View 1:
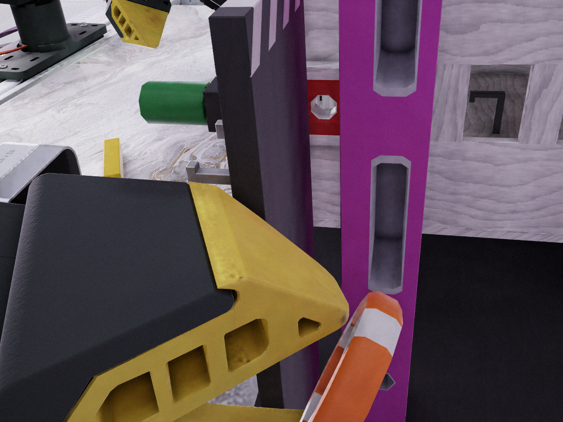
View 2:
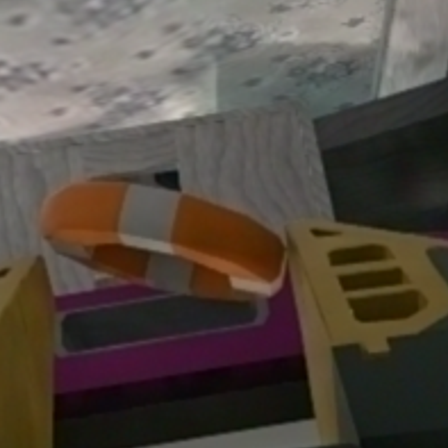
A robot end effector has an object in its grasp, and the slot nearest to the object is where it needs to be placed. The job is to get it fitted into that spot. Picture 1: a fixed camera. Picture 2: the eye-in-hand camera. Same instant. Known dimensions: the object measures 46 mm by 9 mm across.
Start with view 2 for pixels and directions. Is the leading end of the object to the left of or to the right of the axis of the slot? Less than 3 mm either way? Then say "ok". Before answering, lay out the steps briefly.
Leading end at [176, 271], slot at [158, 318]
Gap along the axis ≈ 32.0 mm
Pushed straight in, it lands at [191, 327]
Its miss has a component of 28.1 px to the right
Scale that way ≈ 4.24 px/mm
Offset = 28.1 / 4.24 = 6.6 mm
So: Right
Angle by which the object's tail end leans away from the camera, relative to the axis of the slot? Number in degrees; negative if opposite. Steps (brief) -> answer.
Leading end at [176, 271]
30 mm back along its center line: [159, 235]
If it were straight, that would be at [158, 205]
The difference has a component of 27.0 px nearer to the camera
At about 4.8 px/mm, that's 27.0 / 4.8 = 5.6 mm
Its tail end leans asin(5.6 / 30) = 11° that way, so its leading end points further from the camera
So: -11
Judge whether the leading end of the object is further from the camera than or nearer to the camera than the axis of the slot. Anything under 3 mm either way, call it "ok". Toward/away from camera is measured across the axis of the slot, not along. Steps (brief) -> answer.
View 2: leading end at [176, 271], slot at [158, 318]
View 1: leading end at [368, 320], slot at [387, 230]
Let g be the gap along the axis, d the offset away from view 2's camera, and s the offset to the right in view 2
s ≈ 6.6 mm
In view 2 it looks 7.9 mm out along the axis: 0.39 g + 0.92 d - 0.03 s = 7.9
In view 1 it looks 24.7 mm out along the axis: 0.58 g - 0.14 d + 0.8 s = 24.7
Solving: g = 32.3 mm, d = -4.9 mm
So: Nearer
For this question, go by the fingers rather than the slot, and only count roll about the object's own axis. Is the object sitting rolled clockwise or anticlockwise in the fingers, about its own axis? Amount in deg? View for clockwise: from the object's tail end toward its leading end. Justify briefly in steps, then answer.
Across its leading end, its midline runs from [135, 263] to [216, 280]
Square in the fingers, that would run from [134, 277] to [217, 266]
So it's rolled about 19° clockwise
So: 19° clockwise
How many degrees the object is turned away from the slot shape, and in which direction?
21° clockwise
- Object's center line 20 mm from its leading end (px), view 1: [347, 375]
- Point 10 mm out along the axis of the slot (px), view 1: [386, 250]
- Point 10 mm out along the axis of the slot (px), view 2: [153, 302]
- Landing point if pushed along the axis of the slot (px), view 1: [375, 248]
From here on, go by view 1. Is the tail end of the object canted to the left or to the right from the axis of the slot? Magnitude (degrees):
11° left
